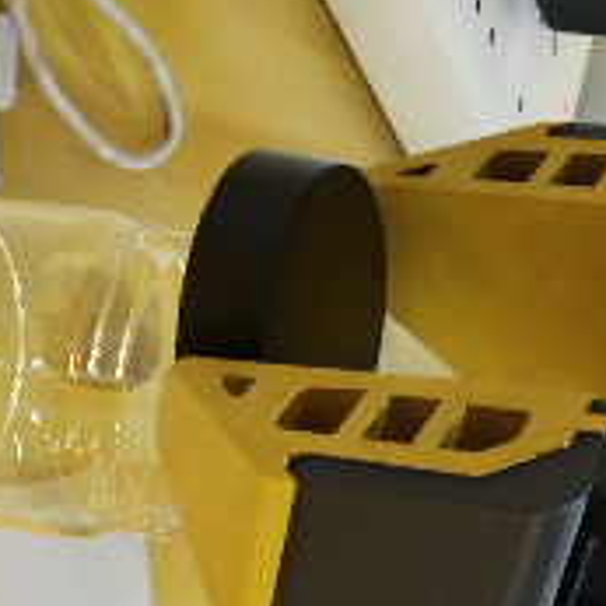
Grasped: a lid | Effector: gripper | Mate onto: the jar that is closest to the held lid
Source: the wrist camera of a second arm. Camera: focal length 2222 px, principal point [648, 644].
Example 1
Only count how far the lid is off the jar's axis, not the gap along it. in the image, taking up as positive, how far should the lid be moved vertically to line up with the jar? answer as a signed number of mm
-11.5 mm

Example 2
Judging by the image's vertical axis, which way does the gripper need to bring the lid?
Down

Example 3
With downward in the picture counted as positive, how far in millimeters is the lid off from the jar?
-11.5 mm

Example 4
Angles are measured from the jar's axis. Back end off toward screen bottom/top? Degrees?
Toward screen bottom, 3°

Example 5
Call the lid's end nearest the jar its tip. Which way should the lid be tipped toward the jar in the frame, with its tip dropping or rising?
dropping
